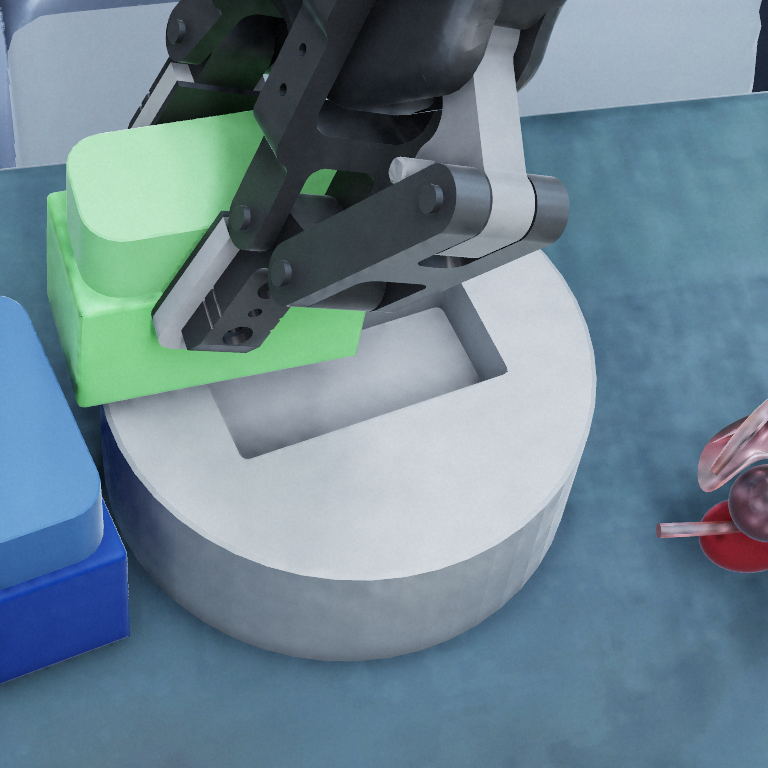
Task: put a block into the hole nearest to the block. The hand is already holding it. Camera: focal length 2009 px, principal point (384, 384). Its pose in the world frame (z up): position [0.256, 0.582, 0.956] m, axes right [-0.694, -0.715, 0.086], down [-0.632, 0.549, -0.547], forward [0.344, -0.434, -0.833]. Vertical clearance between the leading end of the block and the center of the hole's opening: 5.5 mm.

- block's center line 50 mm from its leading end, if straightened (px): (204, 185)
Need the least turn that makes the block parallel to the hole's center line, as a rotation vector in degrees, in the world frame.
[-1, 2, 0]
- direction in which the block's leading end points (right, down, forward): [-0.13, 0.53, 0.84]
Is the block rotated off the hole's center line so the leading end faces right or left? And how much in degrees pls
left, 3°
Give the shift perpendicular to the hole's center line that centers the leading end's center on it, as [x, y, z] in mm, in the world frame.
[-25.9, -22.1, 0.0]
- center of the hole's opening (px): (349, 356)
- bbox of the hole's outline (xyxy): [186, 260, 511, 461]
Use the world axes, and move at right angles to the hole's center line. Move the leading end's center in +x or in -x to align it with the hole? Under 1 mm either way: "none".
-x
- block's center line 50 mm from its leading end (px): (216, 189)
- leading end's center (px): (202, 324)
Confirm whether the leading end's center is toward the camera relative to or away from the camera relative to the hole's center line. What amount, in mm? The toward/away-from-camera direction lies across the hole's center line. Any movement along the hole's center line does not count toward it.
away, 2.1 mm
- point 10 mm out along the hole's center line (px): (352, 332)
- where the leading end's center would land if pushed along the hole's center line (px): (201, 338)
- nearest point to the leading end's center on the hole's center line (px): (351, 343)
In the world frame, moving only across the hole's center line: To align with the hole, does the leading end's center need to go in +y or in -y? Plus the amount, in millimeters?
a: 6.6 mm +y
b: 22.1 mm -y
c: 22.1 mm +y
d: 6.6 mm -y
b
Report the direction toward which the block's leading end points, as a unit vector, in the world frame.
[0.04, 0.02, -1.00]
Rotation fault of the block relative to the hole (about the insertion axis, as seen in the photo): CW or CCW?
CW
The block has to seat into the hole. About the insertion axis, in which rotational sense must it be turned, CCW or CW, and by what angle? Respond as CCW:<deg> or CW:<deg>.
CCW:7
